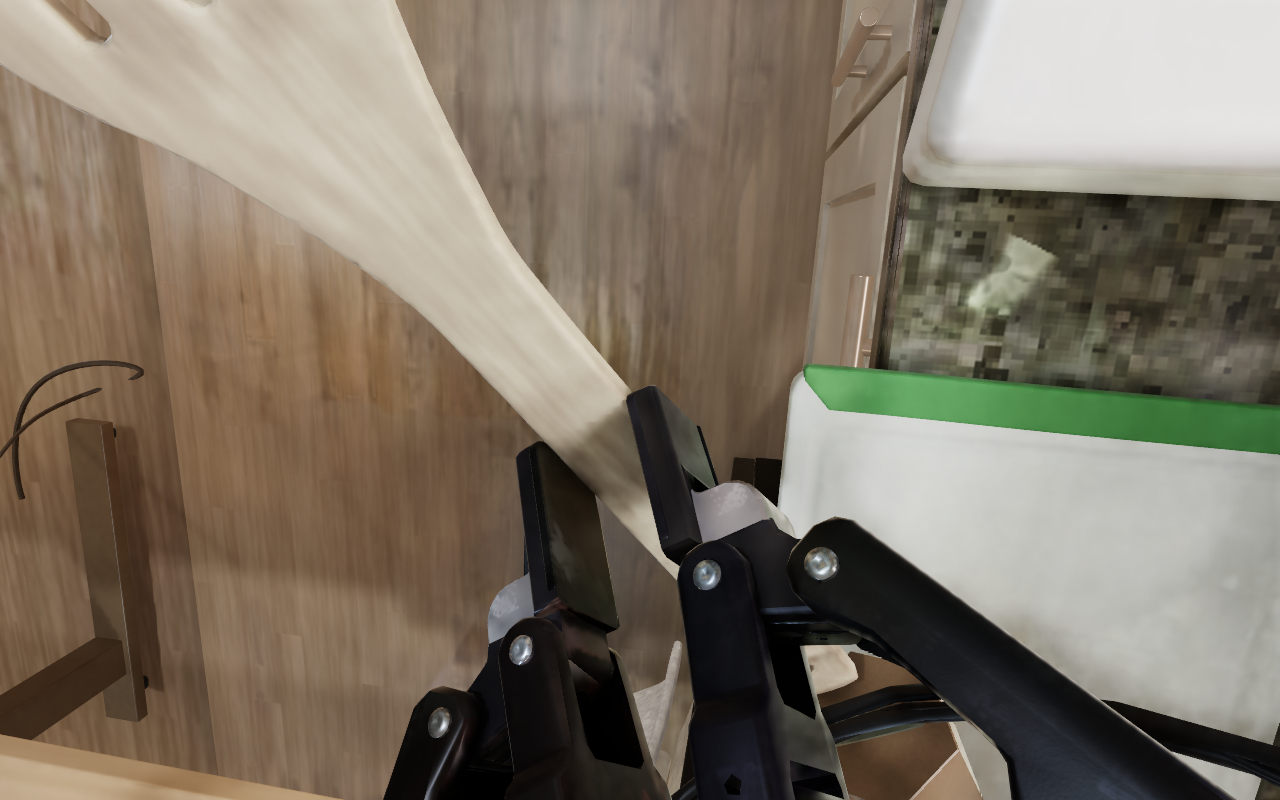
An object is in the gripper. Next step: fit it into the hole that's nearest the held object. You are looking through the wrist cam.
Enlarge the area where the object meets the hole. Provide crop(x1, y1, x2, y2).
crop(690, 490, 1000, 800)
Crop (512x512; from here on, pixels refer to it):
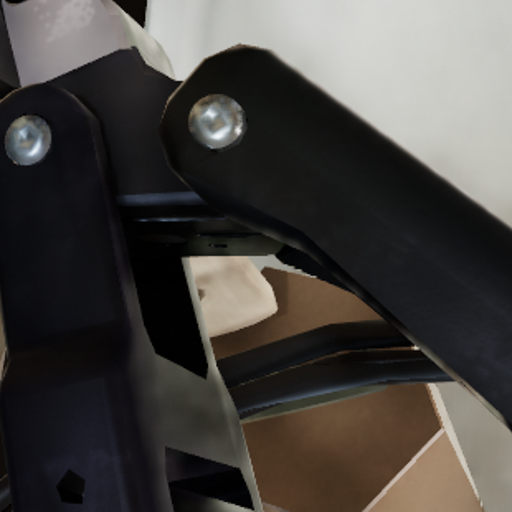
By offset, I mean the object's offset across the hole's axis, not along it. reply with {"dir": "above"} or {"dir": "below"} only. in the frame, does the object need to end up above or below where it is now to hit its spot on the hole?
{"dir": "below"}
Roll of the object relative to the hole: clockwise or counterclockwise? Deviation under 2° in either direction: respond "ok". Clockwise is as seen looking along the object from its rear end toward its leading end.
ok
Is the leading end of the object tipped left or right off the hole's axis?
right
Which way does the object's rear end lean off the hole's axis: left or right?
left
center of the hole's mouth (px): (301, 387)
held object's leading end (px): (216, 323)
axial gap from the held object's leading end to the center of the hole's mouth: 2.1 mm
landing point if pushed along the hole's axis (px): (219, 327)
